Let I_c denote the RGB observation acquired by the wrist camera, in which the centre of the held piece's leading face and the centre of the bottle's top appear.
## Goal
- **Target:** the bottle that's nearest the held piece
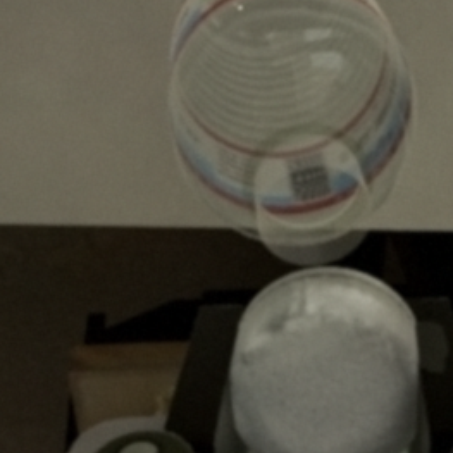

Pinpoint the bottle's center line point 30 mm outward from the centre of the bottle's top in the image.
[324, 262]
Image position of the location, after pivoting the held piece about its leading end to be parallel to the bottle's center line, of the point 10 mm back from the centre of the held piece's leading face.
[336, 398]
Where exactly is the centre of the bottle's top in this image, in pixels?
[307, 186]
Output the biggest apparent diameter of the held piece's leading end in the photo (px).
186 px
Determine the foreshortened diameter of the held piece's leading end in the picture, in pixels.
162 px
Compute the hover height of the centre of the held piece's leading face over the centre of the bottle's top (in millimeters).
67.9 mm
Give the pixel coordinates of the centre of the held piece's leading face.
[328, 352]
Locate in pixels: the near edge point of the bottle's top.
[295, 126]
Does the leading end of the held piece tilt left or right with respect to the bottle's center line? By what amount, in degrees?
right, 7°
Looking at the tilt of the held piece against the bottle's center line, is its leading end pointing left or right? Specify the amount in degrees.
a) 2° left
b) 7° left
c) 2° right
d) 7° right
d
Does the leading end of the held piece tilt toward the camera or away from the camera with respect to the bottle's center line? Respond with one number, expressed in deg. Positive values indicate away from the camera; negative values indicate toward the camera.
14
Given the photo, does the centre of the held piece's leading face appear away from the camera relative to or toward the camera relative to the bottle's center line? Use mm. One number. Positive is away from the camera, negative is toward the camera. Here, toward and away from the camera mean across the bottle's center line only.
-10.2
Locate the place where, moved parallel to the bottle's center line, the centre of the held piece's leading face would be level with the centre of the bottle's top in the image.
[288, 148]
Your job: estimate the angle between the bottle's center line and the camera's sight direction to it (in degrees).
30°
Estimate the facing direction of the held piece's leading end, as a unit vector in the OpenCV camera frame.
[0.07, -0.44, 0.89]
